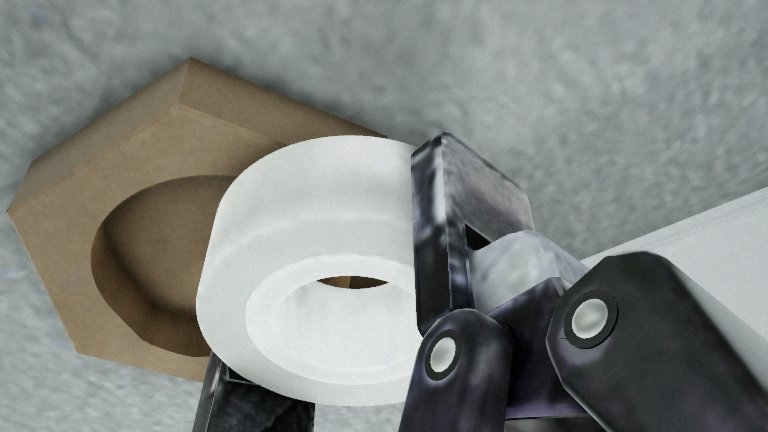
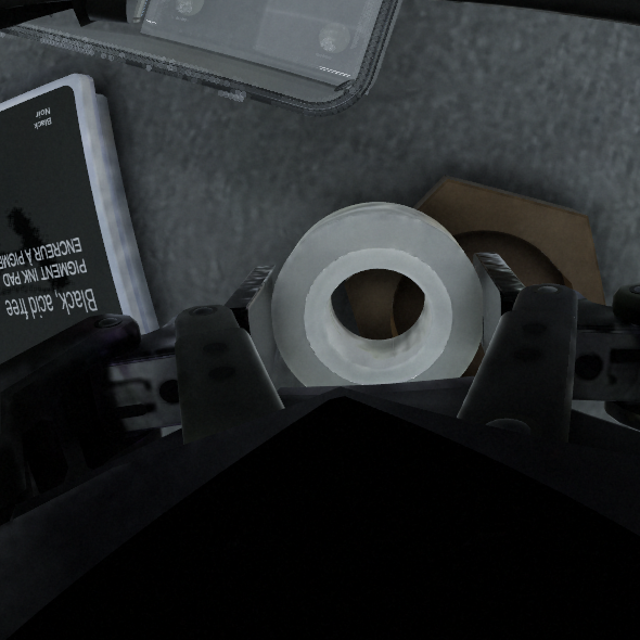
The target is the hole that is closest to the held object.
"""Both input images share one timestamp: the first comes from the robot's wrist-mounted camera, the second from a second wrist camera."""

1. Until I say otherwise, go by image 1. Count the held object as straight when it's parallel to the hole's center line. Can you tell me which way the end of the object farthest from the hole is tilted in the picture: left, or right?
Left
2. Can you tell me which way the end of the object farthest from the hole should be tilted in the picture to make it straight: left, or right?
Right
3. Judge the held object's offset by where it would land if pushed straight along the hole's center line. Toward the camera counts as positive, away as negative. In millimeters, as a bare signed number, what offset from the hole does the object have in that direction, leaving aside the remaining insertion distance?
18.2
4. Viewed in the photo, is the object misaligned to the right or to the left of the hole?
Right
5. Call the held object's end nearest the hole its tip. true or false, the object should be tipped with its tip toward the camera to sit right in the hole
false
